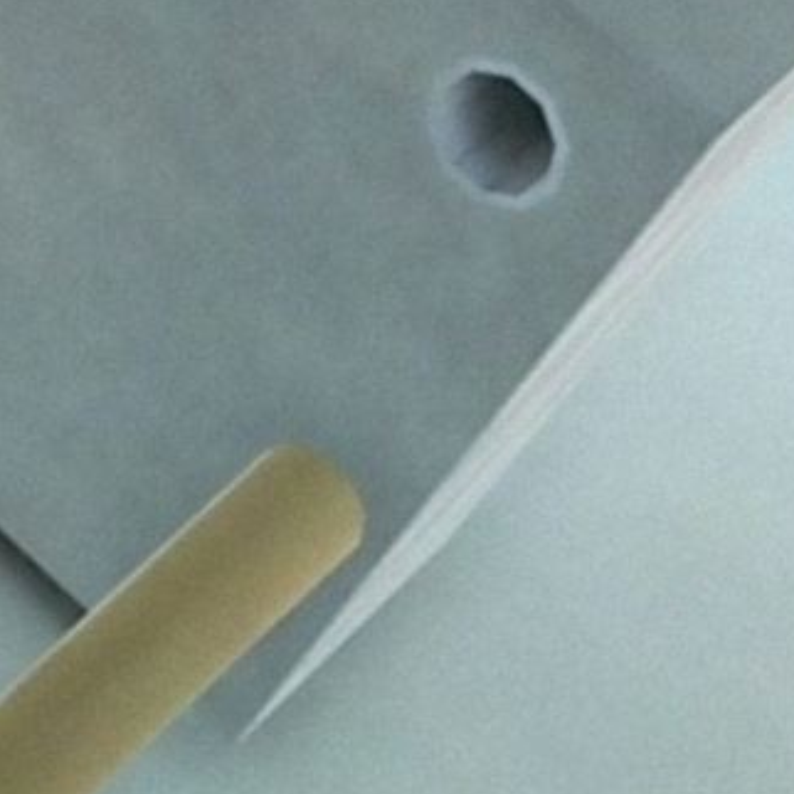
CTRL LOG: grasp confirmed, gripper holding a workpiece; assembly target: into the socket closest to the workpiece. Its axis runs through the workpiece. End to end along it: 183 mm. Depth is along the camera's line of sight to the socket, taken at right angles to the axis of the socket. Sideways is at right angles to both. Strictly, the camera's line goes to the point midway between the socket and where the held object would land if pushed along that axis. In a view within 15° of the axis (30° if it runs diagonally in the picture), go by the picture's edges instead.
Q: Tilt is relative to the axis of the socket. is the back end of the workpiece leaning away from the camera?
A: yes

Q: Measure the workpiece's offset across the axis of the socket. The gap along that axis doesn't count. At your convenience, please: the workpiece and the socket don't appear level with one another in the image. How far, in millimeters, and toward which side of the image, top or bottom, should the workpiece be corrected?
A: Toward the top, 8 mm

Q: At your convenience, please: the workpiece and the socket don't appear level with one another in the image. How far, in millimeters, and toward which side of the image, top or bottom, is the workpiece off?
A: Toward the bottom, 8 mm
